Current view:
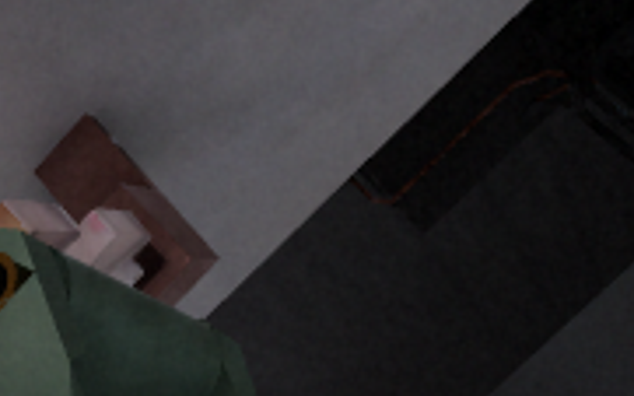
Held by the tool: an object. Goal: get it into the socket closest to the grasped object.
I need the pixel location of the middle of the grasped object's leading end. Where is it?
(120, 276)
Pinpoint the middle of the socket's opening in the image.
(137, 267)
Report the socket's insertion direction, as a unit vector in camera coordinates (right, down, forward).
[0.36, 0.06, 0.93]
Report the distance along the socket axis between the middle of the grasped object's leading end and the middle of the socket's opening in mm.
Unclear from this far: about 0 to 13 mm. A closer look would settle it.
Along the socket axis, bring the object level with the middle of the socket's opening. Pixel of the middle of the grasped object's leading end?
(127, 275)
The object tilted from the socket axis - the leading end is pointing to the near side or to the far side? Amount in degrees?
Can't tell exactly from this view: somewhere between 36° to the near side and 17° to the far side. A closer look or another angle would help.
